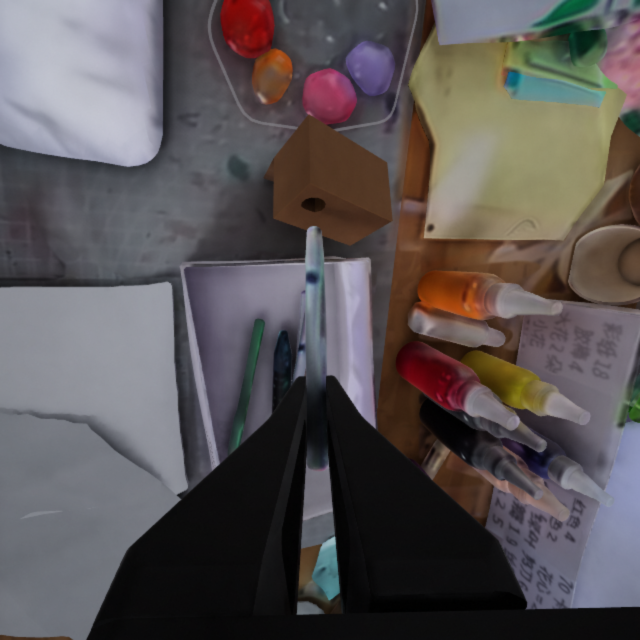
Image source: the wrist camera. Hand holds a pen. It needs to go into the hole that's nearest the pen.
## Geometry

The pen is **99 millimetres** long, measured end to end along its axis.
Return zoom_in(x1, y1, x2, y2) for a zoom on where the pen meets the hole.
zoom_in(250, 190, 390, 330)
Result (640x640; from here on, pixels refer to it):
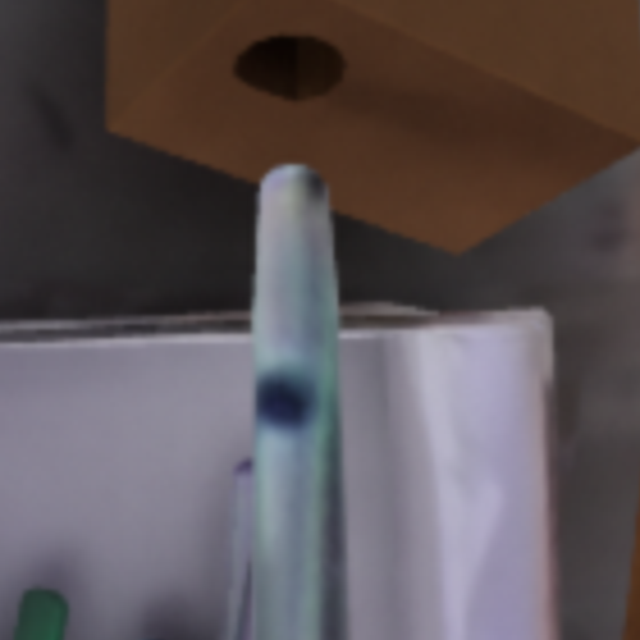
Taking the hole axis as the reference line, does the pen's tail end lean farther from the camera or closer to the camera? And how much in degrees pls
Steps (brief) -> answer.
If it were straight, the pen would be seen about 60° from end-on
It's seen about 56° from end-on
Its tail end leans 60 - 56 = 4° closer to the camera, so its leading end points farther from the camera
Answer: Closer, 4°
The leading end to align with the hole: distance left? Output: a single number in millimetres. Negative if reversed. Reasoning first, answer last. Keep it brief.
Leading end at (293, 175), hole at (289, 69)
Gap along the axis ≈ 12.0 mm
Pushed straight in, it lands at (290, 68)
Its miss has a component of 1.0 px right
Scale that way ≈ 9.98 px/mm
Offset = 1.0 / 9.98 = 0.1 mm
Answer: 0.1
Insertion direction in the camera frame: [-0.03, -0.97, 0.25]
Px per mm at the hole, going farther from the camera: 6.0
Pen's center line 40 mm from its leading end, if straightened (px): (303, 569)
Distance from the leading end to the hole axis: 0.2 mm
